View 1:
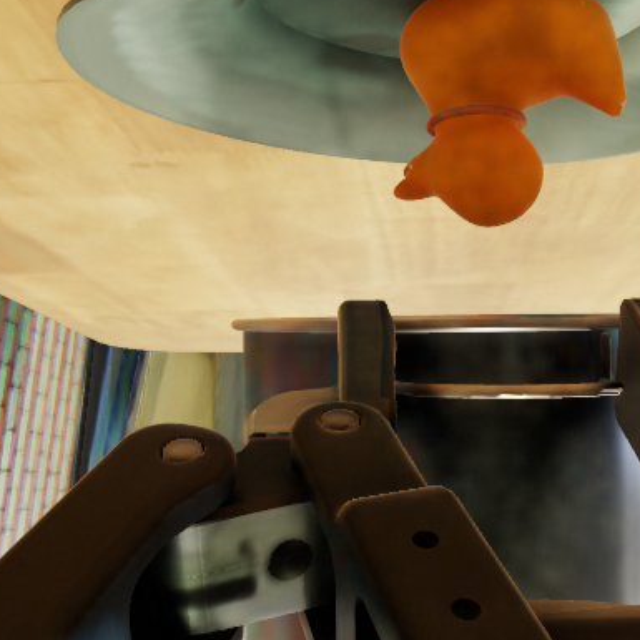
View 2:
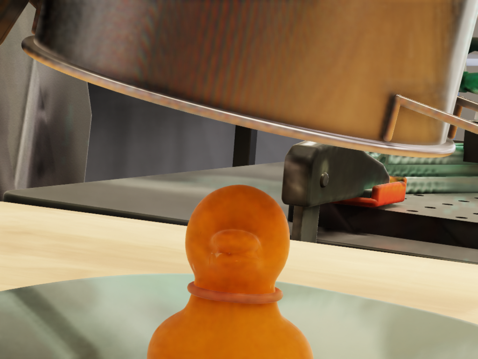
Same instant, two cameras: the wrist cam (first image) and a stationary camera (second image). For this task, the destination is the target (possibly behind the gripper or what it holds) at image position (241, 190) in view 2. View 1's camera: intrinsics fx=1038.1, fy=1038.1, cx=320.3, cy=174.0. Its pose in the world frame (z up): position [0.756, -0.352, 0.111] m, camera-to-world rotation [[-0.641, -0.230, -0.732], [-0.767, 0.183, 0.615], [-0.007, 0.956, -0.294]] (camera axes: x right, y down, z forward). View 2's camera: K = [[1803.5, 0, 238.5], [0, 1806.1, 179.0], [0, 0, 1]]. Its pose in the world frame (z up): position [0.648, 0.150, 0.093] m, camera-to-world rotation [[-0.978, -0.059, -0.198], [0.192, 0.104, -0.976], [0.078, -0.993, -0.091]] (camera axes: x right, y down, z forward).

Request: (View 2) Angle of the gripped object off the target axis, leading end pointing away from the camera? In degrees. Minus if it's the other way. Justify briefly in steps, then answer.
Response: If it were straight, the gripped object would be seen about 87° from end-on
It's seen about 84° from end-on
Its rear end leans 87 - 84 = 3° toward the camera, so its leading end points away from the camera
Answer: +3

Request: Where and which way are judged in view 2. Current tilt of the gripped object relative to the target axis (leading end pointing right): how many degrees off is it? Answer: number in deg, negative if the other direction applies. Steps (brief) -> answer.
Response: Leading end at (237, 98)
10 mm back along its center line: (248, 54)
If it were straight, that would be at (241, 52)
The difference has a component of 7.2 px right
At about 4.61 px/mm, that's 7.2 / 4.61 = 1.6 mm
Its rear end leans asin(1.6 / 10) = 9° that way, so its leading end points left
Answer: -9

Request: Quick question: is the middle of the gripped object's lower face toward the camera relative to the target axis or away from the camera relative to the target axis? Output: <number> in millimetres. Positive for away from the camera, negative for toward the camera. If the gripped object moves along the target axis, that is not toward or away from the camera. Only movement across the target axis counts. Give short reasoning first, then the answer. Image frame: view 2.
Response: View 2: leading end at (237, 98), target at (241, 190)
View 1: leading end at (460, 315), target at (490, 219)
Let g be the gap along the axis, d the offset away from view 2's camera, and s the offset to the right in view 2
s ≈ -2.3 mm
In view 2 it looks 19.7 mm out along the axis: 1.0 g + 0.1 d = 19.7
In view 1 it looks -7.0 mm across the axis (right is positive): 0.95 d + 0.33 s = -7.0
Solving: g = 20.4 mm, d = -6.6 mm
Answer: -6.6
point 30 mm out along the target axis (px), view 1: (496, 360)
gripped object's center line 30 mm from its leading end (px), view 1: (465, 462)
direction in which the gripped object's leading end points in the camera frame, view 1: [-0.01, -0.99, 0.13]
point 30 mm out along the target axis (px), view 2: (252, 55)
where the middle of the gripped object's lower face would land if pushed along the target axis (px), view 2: (230, 192)
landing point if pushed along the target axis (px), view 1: (457, 220)
